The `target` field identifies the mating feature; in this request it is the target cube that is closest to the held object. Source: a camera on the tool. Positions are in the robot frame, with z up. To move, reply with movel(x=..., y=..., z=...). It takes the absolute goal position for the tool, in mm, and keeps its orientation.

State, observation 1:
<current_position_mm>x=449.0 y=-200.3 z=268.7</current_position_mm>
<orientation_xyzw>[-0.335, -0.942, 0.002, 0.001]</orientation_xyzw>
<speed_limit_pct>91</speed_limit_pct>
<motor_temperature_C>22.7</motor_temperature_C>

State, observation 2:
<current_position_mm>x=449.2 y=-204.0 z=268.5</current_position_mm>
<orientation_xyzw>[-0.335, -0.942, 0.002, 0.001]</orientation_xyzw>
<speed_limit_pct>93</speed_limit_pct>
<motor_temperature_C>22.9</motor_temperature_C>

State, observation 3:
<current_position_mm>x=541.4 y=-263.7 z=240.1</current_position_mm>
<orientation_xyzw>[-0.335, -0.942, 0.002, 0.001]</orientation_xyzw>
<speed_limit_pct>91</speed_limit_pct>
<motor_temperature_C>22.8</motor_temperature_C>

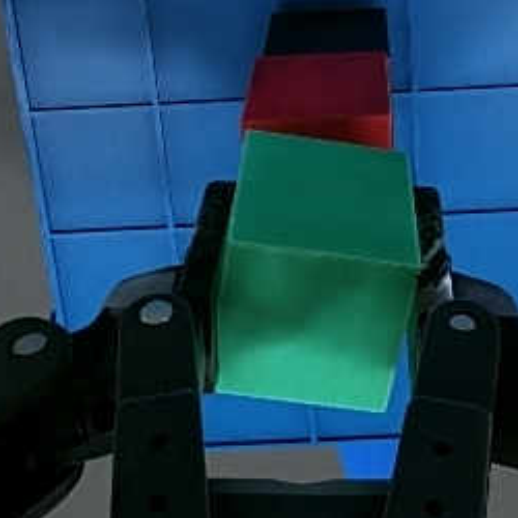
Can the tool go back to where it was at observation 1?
movel(x=449.0, y=-200.3, z=268.7)
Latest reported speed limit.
91%
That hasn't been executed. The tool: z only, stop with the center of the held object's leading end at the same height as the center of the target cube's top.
movel(x=541.4, y=-263.7, z=224.8)
